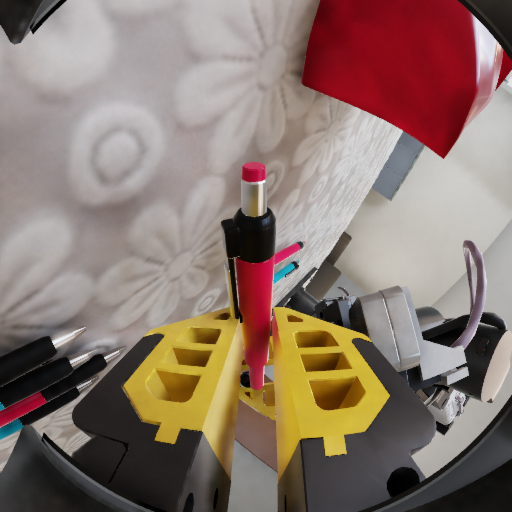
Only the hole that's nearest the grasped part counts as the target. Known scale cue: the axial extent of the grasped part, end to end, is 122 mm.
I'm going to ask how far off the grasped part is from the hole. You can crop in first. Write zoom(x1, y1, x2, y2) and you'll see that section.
zoom(200, 320, 300, 420)
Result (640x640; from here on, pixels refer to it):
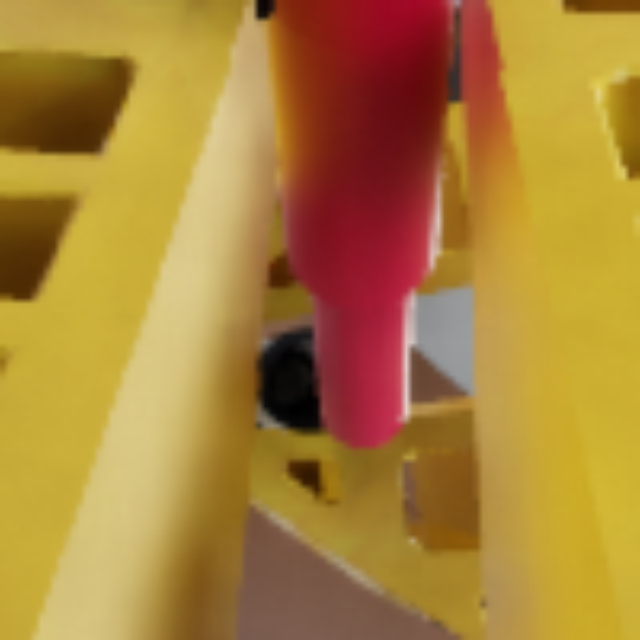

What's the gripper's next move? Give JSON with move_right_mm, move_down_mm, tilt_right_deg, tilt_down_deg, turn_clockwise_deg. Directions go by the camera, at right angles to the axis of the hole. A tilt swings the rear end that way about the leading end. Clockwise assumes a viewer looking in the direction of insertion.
{"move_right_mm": -3.6, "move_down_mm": -2.9, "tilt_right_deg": 11, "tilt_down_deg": 20, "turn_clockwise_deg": 0}
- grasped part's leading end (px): (363, 410)
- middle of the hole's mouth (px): (311, 379)
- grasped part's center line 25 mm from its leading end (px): (361, 300)
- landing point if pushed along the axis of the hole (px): (349, 410)
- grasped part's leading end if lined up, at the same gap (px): (323, 378)
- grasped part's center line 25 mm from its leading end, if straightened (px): (429, 411)
